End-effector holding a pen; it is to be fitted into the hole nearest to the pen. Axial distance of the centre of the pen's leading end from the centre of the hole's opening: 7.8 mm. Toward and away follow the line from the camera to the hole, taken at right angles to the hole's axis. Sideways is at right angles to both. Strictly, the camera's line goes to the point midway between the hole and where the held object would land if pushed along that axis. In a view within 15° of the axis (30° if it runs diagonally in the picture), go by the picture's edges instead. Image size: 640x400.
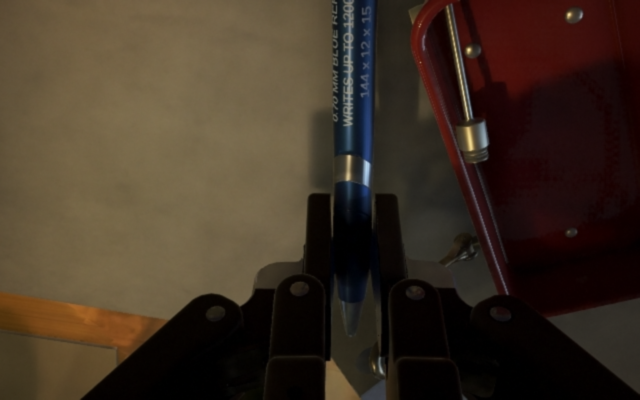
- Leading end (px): (351, 334)
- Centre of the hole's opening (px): (370, 359)
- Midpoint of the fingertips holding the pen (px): (351, 221)
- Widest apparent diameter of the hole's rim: 33 px
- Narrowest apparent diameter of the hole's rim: 24 px
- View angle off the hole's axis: 45°
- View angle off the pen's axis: 51°
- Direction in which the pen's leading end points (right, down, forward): [0.01, 0.89, 0.45]
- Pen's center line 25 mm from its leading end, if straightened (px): (315, 279)
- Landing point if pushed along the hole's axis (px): (361, 350)
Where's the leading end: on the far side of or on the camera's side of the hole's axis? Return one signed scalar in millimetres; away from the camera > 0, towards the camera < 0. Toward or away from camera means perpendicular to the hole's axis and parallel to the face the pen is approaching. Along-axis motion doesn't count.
5.9
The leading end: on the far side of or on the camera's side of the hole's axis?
Far side
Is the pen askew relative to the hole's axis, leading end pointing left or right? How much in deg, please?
26° left
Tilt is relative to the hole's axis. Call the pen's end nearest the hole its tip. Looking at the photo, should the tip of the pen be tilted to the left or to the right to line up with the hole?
To the right.
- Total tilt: 26°
